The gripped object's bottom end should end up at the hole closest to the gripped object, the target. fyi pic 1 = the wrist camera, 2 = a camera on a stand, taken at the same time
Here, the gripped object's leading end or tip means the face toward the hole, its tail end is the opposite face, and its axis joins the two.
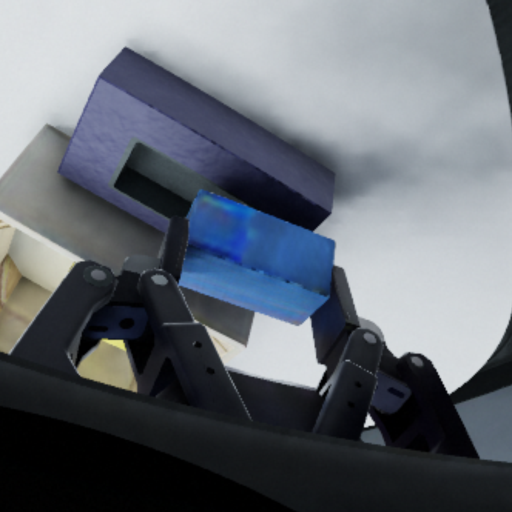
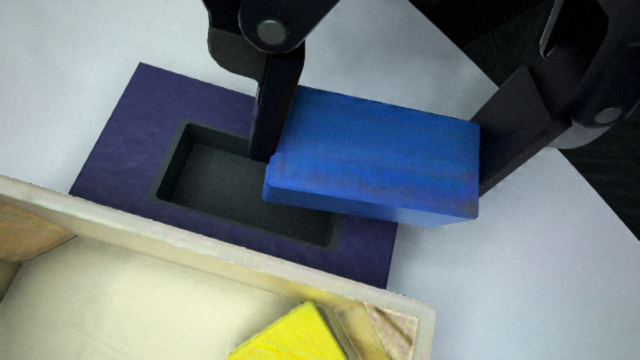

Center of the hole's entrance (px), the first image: (185, 199)
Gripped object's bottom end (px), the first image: (257, 233)
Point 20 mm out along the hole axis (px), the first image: (172, 230)
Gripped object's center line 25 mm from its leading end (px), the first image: (247, 283)
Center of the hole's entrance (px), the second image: (255, 183)
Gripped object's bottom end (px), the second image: (354, 173)
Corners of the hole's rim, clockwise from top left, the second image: (187, 122), (348, 170), (328, 248), (153, 197)
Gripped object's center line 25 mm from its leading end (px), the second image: (379, 153)
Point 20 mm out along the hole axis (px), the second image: (255, 160)
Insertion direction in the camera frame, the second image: [-0.15, 0.35, 0.93]
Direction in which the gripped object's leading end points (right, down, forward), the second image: [-0.20, 0.20, 0.96]
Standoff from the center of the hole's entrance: 8.0 mm
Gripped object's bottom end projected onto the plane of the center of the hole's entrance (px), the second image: (349, 181)
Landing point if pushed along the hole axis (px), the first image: (260, 221)
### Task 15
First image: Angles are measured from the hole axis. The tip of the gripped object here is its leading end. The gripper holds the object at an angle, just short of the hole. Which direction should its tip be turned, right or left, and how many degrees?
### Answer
Right, 2.8 degrees
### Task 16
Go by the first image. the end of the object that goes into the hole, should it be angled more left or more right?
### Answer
right
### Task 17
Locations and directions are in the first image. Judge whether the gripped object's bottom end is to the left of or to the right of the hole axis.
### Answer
Right
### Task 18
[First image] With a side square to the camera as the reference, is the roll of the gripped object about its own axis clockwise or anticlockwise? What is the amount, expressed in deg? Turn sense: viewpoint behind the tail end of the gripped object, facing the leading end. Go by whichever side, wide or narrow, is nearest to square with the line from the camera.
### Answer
Clockwise, 14.6°
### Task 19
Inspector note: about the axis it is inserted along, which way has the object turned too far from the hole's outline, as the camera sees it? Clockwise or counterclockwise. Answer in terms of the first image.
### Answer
counterclockwise
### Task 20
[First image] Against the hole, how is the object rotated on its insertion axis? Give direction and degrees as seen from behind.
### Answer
Anticlockwise 8.6°
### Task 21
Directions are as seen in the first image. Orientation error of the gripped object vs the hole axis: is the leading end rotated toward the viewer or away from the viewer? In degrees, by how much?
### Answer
Toward, 8.5°
